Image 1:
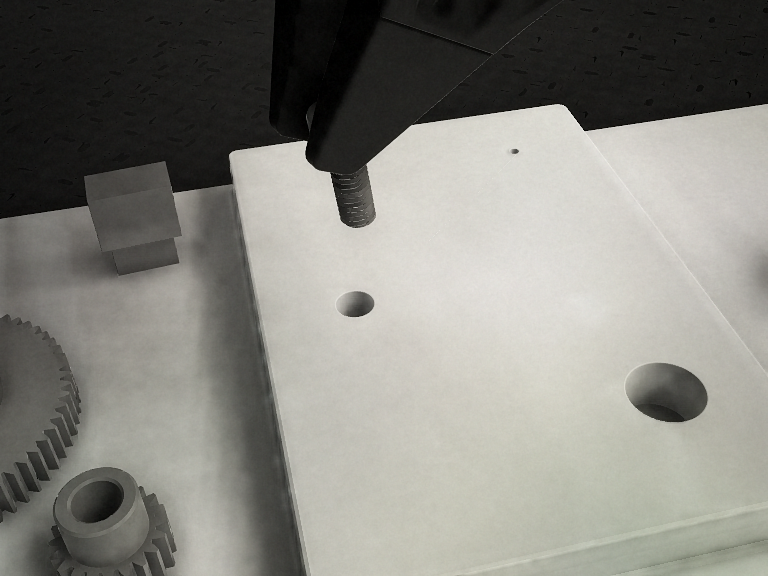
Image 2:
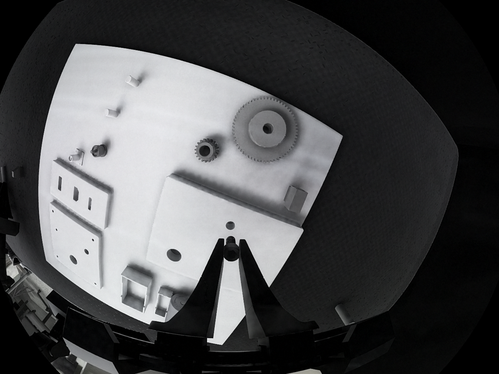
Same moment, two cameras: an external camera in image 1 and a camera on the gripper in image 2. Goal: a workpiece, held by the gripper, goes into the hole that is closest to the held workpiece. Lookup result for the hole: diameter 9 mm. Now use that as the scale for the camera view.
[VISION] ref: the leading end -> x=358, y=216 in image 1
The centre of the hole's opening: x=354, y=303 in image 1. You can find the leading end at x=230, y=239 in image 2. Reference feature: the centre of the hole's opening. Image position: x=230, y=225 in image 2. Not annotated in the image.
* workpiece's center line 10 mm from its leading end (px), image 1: x=351, y=181
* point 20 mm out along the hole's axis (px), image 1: x=350, y=237
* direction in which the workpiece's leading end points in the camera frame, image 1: [0.14, 0.70, 0.70]
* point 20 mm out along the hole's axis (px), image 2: x=230, y=235
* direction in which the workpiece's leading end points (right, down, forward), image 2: [-0.12, -0.10, 0.99]
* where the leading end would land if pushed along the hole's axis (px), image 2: x=230, y=227
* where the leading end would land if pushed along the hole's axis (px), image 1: x=362, y=299
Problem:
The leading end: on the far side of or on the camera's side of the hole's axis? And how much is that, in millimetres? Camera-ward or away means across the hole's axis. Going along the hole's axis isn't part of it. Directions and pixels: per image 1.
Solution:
far side, 1.2 mm
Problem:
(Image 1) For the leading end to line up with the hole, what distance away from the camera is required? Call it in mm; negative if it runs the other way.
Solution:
-1.2
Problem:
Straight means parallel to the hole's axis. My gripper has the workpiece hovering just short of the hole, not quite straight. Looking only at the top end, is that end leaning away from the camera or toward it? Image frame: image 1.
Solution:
Toward the camera.
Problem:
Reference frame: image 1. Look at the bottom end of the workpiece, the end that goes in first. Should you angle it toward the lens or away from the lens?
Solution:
toward
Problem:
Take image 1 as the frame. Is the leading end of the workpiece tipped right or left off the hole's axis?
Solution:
right
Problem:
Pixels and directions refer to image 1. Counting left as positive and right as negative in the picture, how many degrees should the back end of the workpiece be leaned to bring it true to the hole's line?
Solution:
-6.6°
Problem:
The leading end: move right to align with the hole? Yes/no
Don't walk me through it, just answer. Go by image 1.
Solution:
no
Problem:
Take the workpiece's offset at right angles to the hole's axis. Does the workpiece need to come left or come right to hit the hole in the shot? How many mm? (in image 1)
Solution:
Left, 2.0 mm
